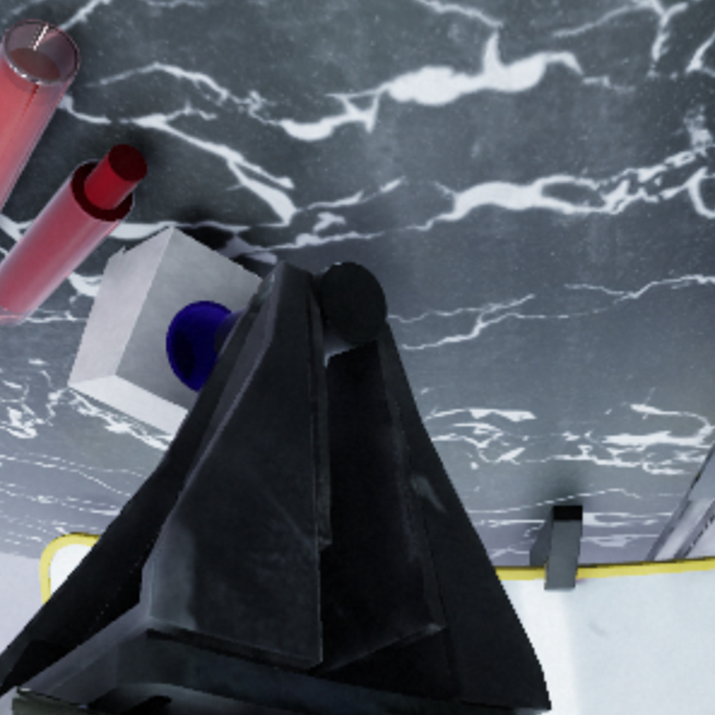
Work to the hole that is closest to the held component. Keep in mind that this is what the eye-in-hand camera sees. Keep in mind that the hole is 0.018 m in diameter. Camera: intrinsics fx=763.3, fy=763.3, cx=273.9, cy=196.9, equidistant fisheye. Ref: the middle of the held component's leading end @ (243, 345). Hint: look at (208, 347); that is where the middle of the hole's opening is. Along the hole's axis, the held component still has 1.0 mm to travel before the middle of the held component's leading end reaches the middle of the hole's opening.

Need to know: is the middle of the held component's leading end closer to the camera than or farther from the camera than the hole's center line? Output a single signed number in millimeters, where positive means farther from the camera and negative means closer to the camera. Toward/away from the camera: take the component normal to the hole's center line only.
8.2
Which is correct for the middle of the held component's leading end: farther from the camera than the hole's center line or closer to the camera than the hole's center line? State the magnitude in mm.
farther, 8.2 mm
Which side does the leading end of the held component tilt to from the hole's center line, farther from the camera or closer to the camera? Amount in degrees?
closer, 1°
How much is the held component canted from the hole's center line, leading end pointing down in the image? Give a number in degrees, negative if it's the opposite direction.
4
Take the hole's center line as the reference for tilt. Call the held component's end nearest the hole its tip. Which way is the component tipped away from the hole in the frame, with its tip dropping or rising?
dropping
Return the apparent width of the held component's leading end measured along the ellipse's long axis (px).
70 px
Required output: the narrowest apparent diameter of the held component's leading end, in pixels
59 px
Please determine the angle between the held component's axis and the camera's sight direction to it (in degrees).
33°
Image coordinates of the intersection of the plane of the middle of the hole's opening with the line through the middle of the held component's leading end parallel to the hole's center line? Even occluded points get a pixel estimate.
(241, 346)
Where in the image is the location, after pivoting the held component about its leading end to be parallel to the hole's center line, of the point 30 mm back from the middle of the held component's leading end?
(326, 326)
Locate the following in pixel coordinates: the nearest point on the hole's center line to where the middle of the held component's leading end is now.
(210, 346)
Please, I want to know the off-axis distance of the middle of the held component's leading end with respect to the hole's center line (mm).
8.3 mm
